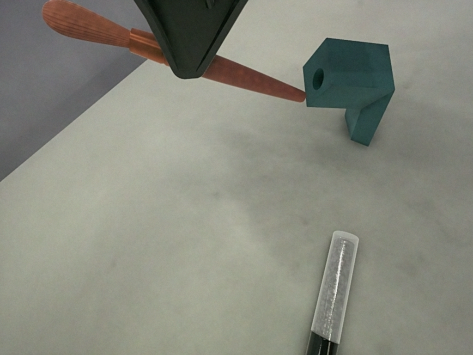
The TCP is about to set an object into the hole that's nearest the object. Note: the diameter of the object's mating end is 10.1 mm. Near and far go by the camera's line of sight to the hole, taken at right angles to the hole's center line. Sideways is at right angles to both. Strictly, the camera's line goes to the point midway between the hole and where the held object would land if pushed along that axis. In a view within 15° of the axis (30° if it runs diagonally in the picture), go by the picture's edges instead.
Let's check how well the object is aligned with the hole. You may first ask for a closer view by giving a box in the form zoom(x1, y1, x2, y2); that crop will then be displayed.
zoom(240, 40, 350, 150)
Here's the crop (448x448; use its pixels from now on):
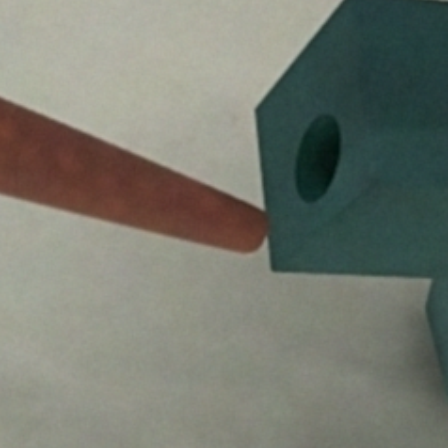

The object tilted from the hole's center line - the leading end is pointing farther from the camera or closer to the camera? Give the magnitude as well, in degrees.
Farther, 3°

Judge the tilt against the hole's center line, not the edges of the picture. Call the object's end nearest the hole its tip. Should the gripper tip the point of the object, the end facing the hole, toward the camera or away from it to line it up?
Toward the camera

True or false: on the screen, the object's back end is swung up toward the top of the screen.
True

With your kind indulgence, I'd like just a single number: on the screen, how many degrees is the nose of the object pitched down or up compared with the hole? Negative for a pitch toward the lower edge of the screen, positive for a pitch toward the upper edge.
-13°

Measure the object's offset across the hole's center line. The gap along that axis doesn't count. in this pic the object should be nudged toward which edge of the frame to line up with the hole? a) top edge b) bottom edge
a

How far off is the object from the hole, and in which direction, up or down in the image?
10.3 mm down
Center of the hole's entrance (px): [317, 159]
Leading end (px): [261, 235]
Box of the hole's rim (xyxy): [294, 113, 341, 202]
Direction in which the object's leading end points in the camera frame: [0.93, 0.16, 0.34]
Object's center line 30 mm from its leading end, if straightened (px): [59, 225]
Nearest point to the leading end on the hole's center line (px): [272, 156]
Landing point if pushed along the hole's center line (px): [304, 237]
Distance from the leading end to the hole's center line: 10.3 mm
